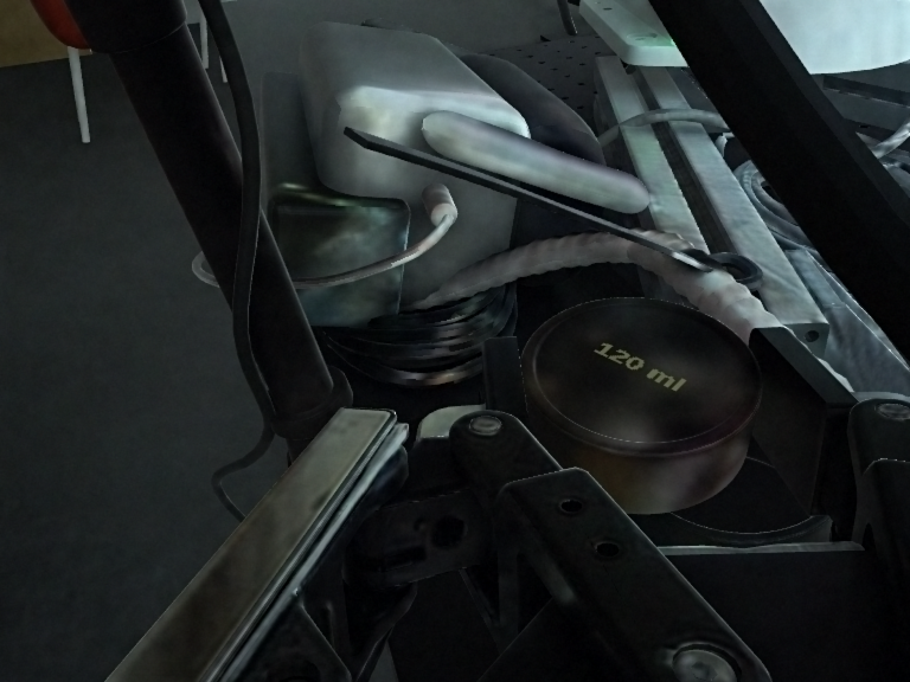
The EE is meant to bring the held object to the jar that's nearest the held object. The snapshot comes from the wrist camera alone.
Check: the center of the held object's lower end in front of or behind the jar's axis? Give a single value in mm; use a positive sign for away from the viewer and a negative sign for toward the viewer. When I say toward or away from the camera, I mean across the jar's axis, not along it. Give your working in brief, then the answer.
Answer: Lower end at [631, 424], jar at [729, 454]
Gap along the axis ≈ 2.9 mm
Pushed straight on, it lands at [630, 435]
Its miss has a component of 7.4 px away from the viewer
Scale that way ≈ 3.05 px/mm
Offset = 7.4 / 3.05 = 2.4 mm
=> 2.4
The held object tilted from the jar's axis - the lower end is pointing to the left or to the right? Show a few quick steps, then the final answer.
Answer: Lower end at [631, 424]
10 mm back along its center line: [635, 389]
If it were straight, that would be at [632, 387]
The difference has a component of 3.6 px to the right
At about 4.97 px/mm, that's 3.6 / 4.97 = 0.7 mm
Its tail end leans asin(0.7 / 10) = 4° that way, so its lower end points to the left
=> left
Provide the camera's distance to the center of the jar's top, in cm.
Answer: 17.5 cm
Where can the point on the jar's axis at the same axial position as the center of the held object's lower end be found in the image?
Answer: [730, 443]
